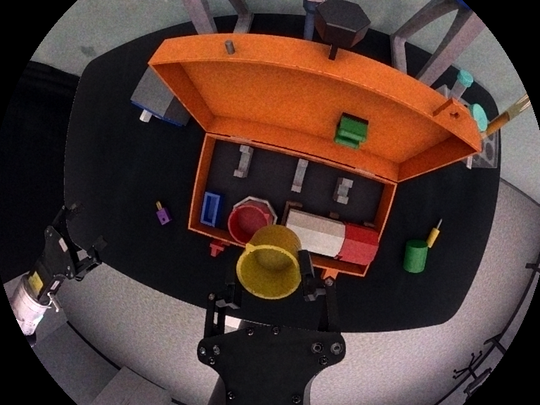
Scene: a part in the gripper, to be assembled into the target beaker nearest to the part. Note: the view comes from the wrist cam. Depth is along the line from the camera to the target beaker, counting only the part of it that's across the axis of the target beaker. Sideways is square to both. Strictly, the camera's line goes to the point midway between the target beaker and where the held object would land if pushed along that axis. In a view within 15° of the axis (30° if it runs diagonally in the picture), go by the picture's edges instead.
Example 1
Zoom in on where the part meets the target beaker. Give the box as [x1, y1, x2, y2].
[210, 160, 380, 330]
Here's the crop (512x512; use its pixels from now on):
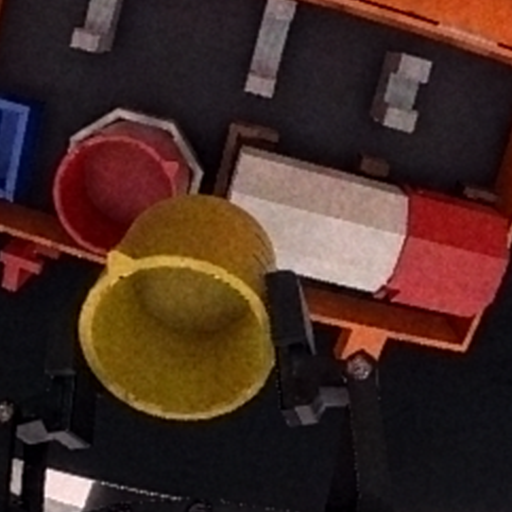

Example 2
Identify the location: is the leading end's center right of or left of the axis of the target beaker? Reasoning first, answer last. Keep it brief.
Leading end at (197, 267), target beaker at (114, 197)
Gap along the axis ≈ 72.9 mm
Pushed straight in, it lands at (213, 202)
Its miss has a component of 89.5 px right
Scale that way ≈ 2.34 px/mm
Offset = 89.5 / 2.34 = 38.2 mm
Answer: Right

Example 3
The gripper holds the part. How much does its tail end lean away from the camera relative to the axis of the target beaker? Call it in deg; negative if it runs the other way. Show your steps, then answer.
Leading end at (197, 267)
30 mm back along its center line: (183, 318)
If it were straight, that would be at (186, 311)
The difference has a component of 7.9 px farther from the camera
At about 3.44 px/mm, that's 7.9 / 3.44 = 2.3 mm
Its tail end leans asin(2.3 / 30) = 4° that way, so its leading end points closer to the camera
Answer: 4
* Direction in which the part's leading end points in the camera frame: [0.15, -0.22, 0.96]
